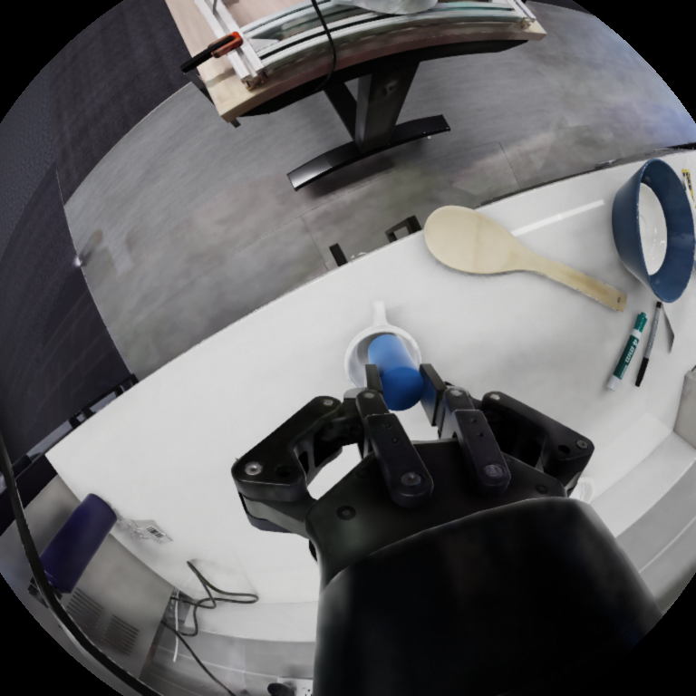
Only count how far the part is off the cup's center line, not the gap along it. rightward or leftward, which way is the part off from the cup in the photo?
rightward
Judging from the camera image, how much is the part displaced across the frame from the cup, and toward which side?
5.2 mm toward the right
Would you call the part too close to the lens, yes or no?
Yes
